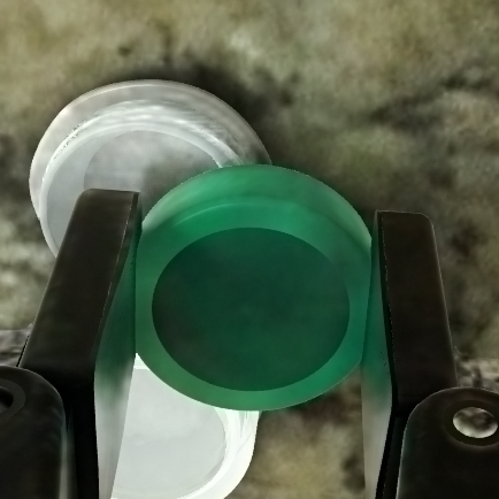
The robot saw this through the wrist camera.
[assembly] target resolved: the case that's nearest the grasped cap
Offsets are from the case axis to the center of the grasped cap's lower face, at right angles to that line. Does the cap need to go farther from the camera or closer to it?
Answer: Closer to the camera, by 2 mm.
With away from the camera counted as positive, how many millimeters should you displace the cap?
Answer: -2 mm
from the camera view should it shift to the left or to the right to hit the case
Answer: to the left
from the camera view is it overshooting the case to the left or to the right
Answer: to the right
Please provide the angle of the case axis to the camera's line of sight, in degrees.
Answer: 32
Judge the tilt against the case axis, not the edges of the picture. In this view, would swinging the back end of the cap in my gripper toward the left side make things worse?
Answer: No
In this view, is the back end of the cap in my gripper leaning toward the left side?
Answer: No
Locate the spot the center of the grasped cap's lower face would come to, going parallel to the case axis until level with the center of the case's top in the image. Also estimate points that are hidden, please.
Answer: (256, 263)
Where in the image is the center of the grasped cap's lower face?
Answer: (255, 271)
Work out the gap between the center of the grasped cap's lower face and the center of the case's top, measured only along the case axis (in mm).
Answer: 2
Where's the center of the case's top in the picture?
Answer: (146, 219)
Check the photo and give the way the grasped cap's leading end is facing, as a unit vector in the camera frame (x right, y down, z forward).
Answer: [-0.07, -0.44, 0.89]
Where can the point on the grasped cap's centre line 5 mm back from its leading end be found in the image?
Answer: (253, 293)
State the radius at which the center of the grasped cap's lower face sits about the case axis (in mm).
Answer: 15
